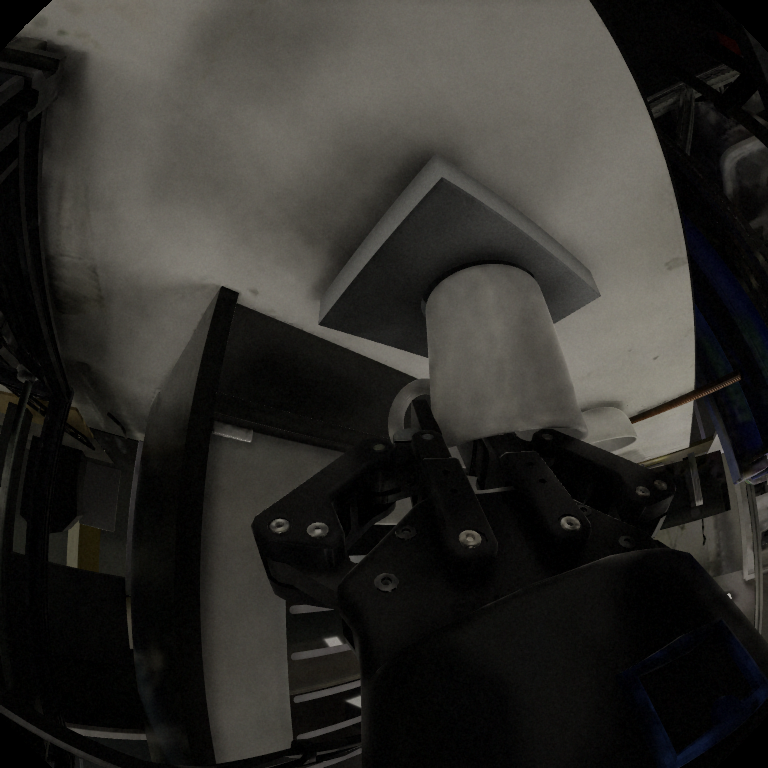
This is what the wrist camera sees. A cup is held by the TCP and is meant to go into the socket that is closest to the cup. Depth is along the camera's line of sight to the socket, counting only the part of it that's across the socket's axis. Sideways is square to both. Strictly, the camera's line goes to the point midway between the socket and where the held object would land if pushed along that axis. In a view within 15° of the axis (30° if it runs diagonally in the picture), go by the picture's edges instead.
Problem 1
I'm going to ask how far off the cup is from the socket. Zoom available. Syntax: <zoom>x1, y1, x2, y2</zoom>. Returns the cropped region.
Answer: <zoom>290, 160, 580, 450</zoom>
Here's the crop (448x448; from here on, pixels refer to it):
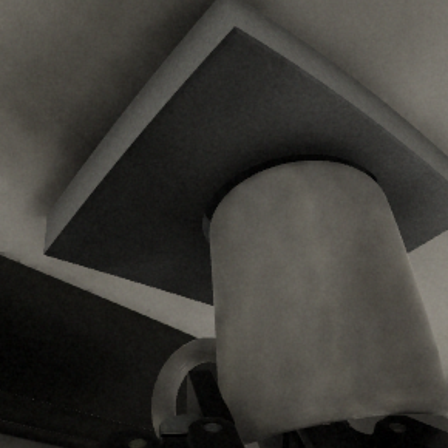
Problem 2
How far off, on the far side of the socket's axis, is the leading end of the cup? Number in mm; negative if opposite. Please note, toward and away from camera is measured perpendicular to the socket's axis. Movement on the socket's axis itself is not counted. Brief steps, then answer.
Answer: Leading end at (297, 216), socket at (295, 220)
Gap along the axis ≈ 2.2 mm
Pushed straight in, it lands at (296, 211)
Its miss has a component of 8.6 px to the near side
Scale that way ≈ 1.69 px/mm
Offset = 8.6 / 1.69 = 5.1 mm
So: -5.1
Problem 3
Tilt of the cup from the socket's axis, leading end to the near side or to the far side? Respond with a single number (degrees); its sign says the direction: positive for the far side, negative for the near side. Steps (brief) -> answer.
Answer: If it were straight, the cup would be seen about 53° from end-on
It's seen about 54° from end-on
Its rear end leans 54 - 53 = 1° to the far side, so its leading end points to the near side
So: -1
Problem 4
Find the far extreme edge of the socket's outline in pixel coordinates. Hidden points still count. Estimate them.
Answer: (305, 268)
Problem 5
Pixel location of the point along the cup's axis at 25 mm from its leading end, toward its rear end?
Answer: (311, 277)
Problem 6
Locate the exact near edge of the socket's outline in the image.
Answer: (281, 157)
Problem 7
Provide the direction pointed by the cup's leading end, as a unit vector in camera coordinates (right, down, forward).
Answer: [-0.03, -0.91, 0.41]
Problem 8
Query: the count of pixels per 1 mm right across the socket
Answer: 2.8
